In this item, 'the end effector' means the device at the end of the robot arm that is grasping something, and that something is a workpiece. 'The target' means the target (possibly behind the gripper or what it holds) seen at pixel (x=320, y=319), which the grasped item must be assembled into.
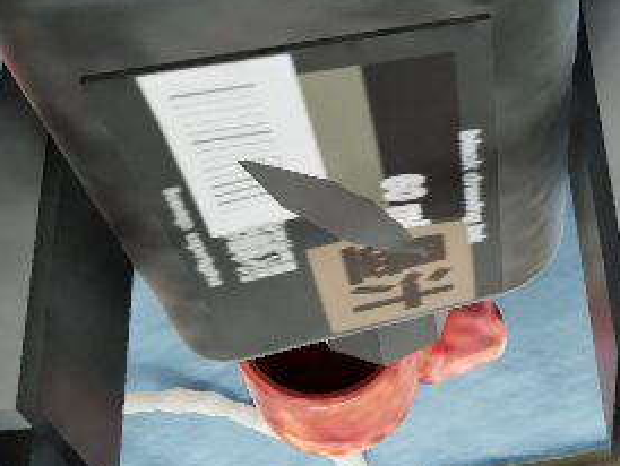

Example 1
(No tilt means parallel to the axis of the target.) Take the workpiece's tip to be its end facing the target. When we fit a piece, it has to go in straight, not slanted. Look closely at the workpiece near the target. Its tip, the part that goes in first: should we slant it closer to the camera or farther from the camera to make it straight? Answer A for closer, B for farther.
A
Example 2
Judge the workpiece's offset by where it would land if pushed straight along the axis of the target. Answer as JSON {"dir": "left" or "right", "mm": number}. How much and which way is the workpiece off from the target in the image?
{"dir": "right", "mm": 9}
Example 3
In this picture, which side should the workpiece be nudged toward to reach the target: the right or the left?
It should be nudged toward the left.
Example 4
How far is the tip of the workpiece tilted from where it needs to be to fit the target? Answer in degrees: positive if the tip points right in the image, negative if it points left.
+1.7°
